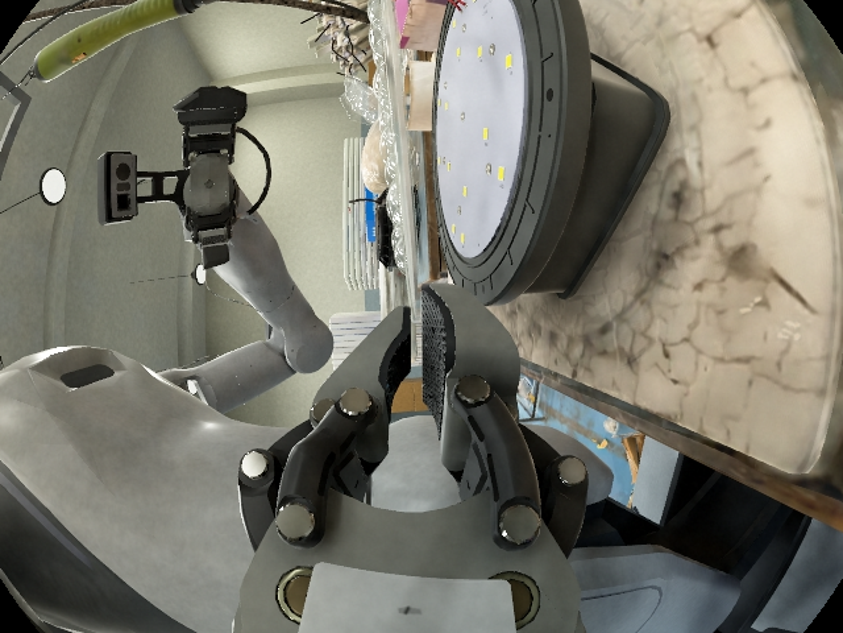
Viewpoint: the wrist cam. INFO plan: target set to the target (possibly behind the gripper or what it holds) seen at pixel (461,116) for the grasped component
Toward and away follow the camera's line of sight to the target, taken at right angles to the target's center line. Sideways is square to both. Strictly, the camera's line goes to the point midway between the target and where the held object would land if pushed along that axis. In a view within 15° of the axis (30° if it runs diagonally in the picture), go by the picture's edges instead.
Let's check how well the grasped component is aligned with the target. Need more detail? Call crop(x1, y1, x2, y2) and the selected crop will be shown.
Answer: crop(160, 0, 680, 520)
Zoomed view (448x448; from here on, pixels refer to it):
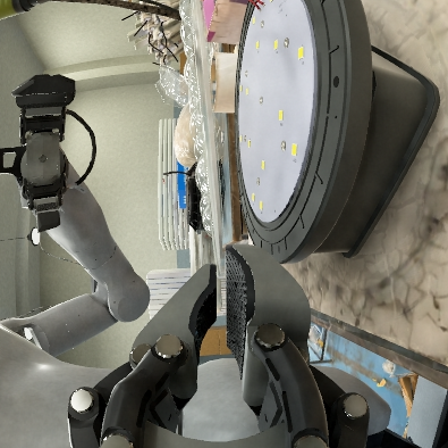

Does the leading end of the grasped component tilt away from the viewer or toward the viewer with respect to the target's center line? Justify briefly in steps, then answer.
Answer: If it were straight, the grasped component would be seen about 86° from end-on
It's seen about 89° from end-on
Its back end leans 89 - 86 = 3° away from the viewer, so its leading end points toward the viewer
=> toward

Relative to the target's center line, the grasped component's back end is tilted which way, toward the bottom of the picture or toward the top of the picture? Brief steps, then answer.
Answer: Leading end at (205, 112)
10 mm back along its center line: (188, 114)
If it were straight, that would be at (188, 112)
The difference has a component of 1.6 px toward the bottom of the picture
At about 1.6 px/mm, that's 1.6 / 1.6 = 1.0 mm
Its back end leans asin(1.0 / 10) = 6° that way, so its leading end points toward the top of the picture
=> down
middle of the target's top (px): (260, 100)
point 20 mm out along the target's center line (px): (228, 99)
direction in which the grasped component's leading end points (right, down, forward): [0.99, -0.12, 0.03]
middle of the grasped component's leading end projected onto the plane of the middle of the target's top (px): (260, 114)
